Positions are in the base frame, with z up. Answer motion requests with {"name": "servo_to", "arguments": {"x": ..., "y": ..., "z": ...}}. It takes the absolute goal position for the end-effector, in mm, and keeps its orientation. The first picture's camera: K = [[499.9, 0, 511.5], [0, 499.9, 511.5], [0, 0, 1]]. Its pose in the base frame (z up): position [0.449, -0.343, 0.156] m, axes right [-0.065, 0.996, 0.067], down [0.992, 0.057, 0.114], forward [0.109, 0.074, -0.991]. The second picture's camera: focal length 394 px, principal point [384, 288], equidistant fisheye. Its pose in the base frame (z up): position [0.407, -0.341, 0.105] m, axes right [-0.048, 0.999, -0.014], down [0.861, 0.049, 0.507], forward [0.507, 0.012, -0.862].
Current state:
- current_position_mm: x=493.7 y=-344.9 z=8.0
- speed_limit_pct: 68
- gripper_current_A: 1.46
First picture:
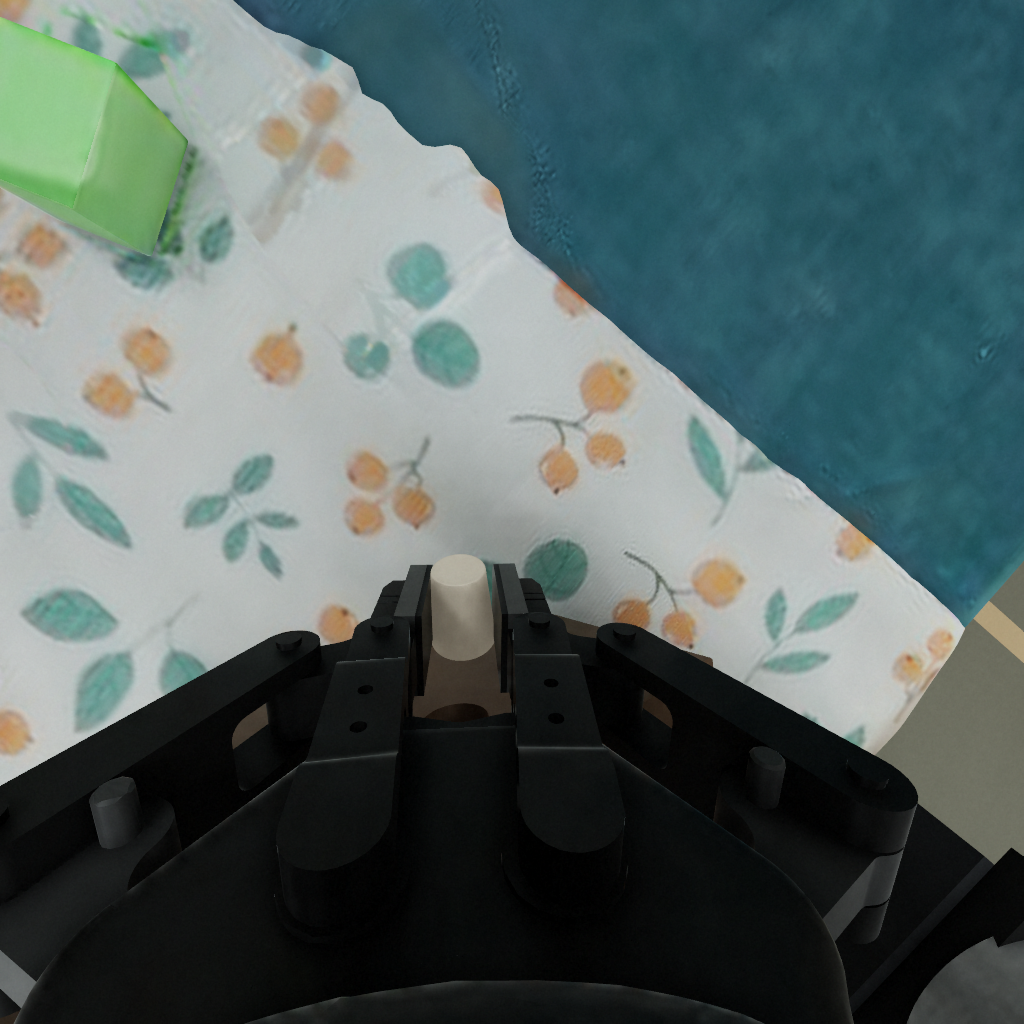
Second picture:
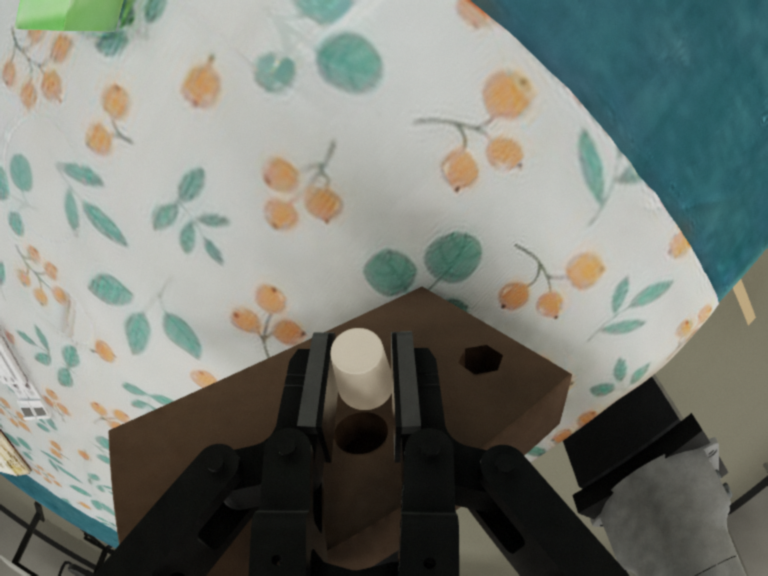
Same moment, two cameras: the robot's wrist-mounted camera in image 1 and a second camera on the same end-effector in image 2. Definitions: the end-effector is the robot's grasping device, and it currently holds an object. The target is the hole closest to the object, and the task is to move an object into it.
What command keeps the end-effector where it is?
{"name": "servo_to", "arguments": {"x": 493.7, "y": -344.9, "z": 8.0}}

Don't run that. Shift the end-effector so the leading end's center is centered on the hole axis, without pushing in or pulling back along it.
{"name": "servo_to", "arguments": {"x": 494.8, "y": -351.0, "z": 8.2}}
